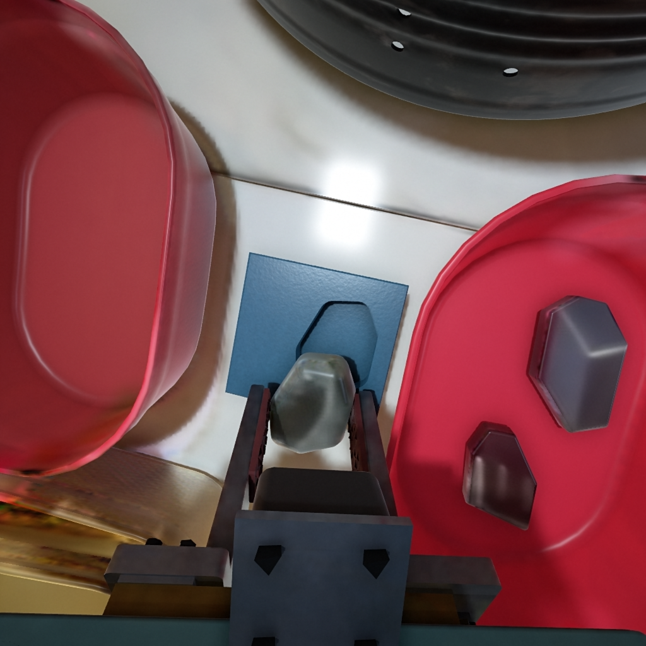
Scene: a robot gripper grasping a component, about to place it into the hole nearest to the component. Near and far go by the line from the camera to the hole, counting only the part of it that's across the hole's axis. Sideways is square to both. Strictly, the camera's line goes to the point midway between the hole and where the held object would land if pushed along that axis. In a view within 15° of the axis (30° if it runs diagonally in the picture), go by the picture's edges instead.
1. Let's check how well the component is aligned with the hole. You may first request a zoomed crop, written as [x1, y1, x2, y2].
[180, 200, 500, 520]
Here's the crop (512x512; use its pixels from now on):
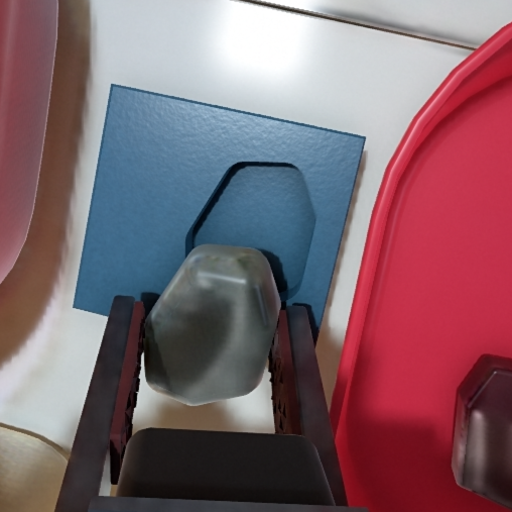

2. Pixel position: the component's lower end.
[216, 307]

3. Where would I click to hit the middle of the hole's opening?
[247, 238]

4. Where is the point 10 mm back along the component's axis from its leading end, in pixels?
[208, 326]

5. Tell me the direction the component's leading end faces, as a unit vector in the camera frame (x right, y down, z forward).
[0.20, -0.33, 0.92]

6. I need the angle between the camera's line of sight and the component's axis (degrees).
32.6

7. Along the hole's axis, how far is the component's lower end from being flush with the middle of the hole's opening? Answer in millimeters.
Can't tell exactly when looking along the axis: probably 2 to 19 mm. A look from the side would settle it.

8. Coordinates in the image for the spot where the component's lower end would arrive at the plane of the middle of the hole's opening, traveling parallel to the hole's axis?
[219, 302]

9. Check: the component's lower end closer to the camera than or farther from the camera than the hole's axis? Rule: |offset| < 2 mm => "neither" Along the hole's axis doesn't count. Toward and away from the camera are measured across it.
farther

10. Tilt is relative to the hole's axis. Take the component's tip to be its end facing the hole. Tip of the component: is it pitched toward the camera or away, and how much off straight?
Toward, 12.5°

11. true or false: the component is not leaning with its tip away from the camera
true
